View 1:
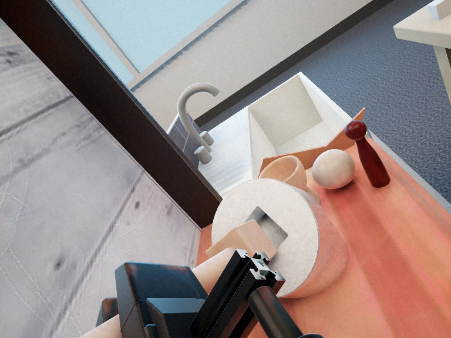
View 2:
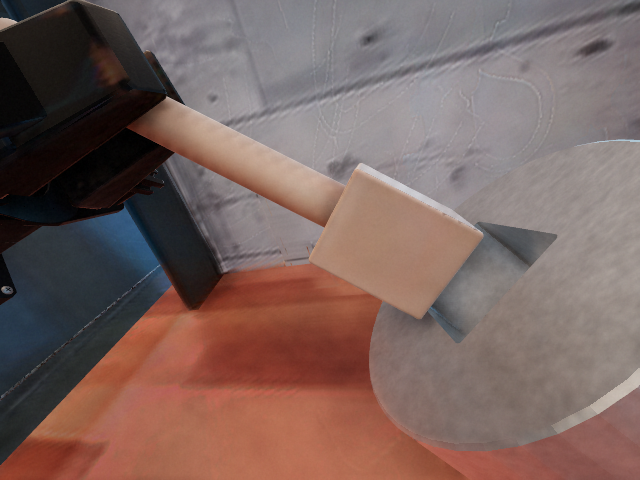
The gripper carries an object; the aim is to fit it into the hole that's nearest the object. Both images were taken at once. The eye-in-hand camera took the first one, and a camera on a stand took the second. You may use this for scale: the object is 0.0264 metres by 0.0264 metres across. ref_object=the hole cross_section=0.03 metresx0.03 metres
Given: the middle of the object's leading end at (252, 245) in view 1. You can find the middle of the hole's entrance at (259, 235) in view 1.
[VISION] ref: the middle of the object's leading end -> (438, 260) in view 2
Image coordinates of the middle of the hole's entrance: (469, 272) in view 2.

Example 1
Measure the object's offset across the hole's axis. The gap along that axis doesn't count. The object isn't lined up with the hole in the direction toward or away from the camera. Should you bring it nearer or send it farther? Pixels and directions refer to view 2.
Nearer
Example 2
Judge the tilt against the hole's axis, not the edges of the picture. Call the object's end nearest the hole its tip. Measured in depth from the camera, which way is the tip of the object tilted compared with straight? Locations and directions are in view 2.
Toward the camera
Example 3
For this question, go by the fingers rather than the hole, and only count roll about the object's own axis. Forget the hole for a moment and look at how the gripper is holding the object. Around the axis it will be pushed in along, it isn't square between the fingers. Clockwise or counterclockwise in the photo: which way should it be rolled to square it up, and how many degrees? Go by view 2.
counterclockwise, 18 degrees
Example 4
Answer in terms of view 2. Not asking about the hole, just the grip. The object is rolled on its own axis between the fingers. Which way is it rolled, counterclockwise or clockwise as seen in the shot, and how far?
Clockwise, 18°
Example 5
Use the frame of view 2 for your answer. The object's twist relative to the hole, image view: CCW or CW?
CW
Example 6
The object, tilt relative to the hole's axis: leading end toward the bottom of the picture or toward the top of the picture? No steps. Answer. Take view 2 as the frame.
up
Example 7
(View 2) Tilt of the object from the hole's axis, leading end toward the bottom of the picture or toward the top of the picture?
up
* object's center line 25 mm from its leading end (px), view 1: (237, 255)
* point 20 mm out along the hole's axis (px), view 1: (246, 236)
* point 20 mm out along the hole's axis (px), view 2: (410, 225)
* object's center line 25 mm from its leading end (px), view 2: (360, 220)
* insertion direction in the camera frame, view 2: [0.79, 0.60, 0.08]
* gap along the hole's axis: 5 mm
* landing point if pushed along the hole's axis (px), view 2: (452, 271)
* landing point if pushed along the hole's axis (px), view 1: (255, 245)
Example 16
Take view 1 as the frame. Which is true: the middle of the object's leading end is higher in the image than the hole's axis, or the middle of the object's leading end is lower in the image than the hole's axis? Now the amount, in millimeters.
lower, 6 mm
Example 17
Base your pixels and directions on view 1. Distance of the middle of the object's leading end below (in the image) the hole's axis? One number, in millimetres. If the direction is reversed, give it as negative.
6
